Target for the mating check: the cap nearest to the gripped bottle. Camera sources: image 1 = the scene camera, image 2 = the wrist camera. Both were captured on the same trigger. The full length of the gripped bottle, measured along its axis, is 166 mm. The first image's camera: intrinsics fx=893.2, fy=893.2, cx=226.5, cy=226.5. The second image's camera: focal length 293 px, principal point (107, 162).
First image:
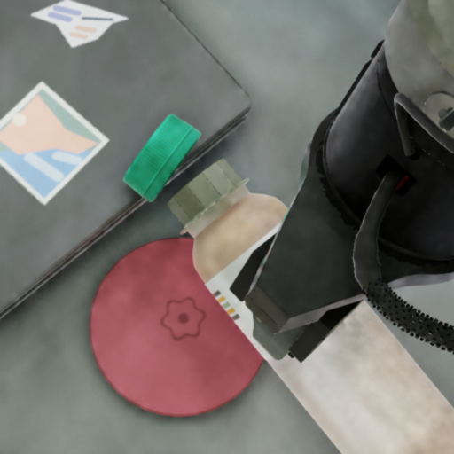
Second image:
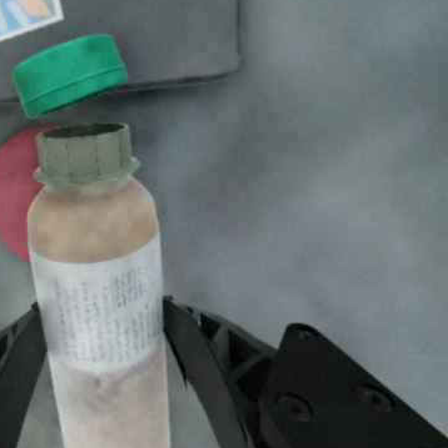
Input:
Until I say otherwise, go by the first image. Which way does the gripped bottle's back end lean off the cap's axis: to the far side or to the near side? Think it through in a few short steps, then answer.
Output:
If it were straight, the gripped bottle would be seen about 90° from end-on
It's seen about 85° from end-on
Its back end leans 90 - 85 = 5° to the near side, so its leading end points to the far side
Final answer: Near side
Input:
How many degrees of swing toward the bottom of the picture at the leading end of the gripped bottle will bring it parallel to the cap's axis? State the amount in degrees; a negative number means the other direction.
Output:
15
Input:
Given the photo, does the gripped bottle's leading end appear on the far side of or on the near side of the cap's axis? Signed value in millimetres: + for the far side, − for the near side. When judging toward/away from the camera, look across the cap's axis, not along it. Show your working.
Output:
The first image: leading end at (195, 181), cap at (176, 168)
The second image: leading end at (82, 129), cap at (79, 100)
Let g be the gap along the axis, d the offset away from the first image's camera, and s the offset downward in the first image
s ≈ 0.0 mm
In the first image it looks 10.7 mm out along the axis: 1.0 g + 0.02 d = 10.7
In the second image it looks -2.7 mm across the axis (right is positive): 0.59 d - 0.81 s = -2.7
Solving: g = 10.8 mm, d = -4.6 mm
Final answer: -4.6
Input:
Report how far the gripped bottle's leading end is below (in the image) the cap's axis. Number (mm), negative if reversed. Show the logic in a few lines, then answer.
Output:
Leading end at (195, 181), cap at (176, 168)
Gap along the axis ≈ 10.8 mm
Pushed straight in, it lands at (176, 168)
Its miss has a component of 0.0 px toward the top of the picture
Scale that way ≈ 2.14 px/mm
Offset = 0.0 / 2.14 = 0.0 mm
Final answer: 0.0
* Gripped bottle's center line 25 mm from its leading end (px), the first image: (229, 223)
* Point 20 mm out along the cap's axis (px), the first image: (210, 193)
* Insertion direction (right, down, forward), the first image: [-0.81, -0.59, -0.07]
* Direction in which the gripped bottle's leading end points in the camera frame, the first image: [-0.63, -0.77, 0.03]
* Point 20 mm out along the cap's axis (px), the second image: (97, 148)
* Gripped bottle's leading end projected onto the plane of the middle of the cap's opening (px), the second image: (72, 102)
